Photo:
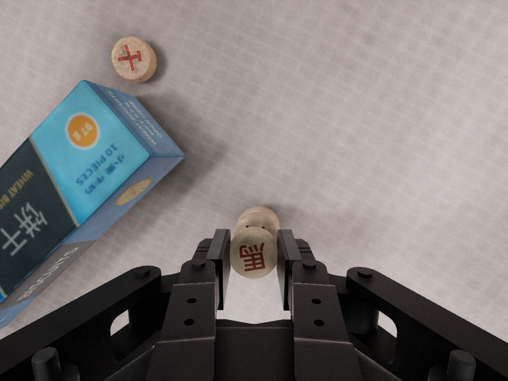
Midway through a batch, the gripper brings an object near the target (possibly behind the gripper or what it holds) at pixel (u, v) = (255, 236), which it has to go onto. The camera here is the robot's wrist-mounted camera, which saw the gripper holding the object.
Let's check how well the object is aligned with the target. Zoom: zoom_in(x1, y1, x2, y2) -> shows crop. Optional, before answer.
zoom_in(210, 190, 310, 290)
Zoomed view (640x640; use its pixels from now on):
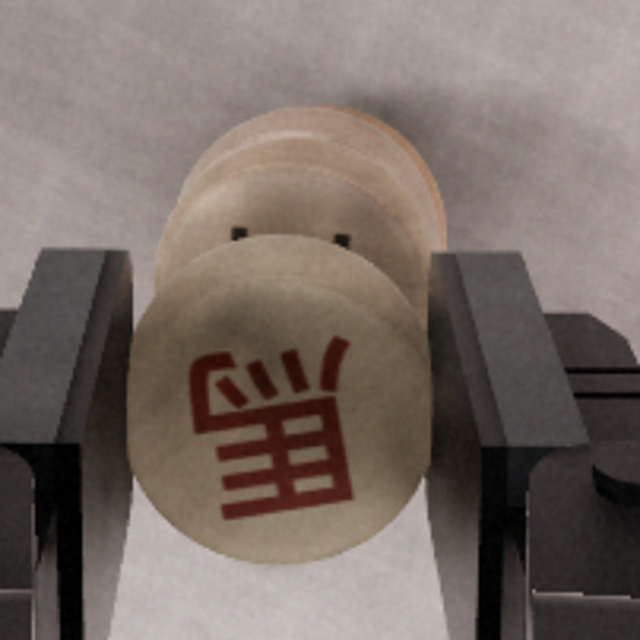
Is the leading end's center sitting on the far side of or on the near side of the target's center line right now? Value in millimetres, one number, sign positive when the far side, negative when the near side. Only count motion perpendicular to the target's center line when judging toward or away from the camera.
2
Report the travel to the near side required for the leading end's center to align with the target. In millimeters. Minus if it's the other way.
2
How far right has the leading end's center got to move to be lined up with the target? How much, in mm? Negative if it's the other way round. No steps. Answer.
-1
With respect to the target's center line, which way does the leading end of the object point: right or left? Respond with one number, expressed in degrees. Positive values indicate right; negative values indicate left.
-6.6
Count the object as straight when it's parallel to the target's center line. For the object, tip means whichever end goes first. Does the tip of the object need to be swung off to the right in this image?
Yes.
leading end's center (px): x=279, y=370
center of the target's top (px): x=289, y=299
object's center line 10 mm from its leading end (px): x=279, y=424
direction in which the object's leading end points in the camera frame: [0.00, -0.24, 0.97]
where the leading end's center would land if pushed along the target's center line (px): x=293, y=325
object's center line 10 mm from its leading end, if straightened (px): x=266, y=417
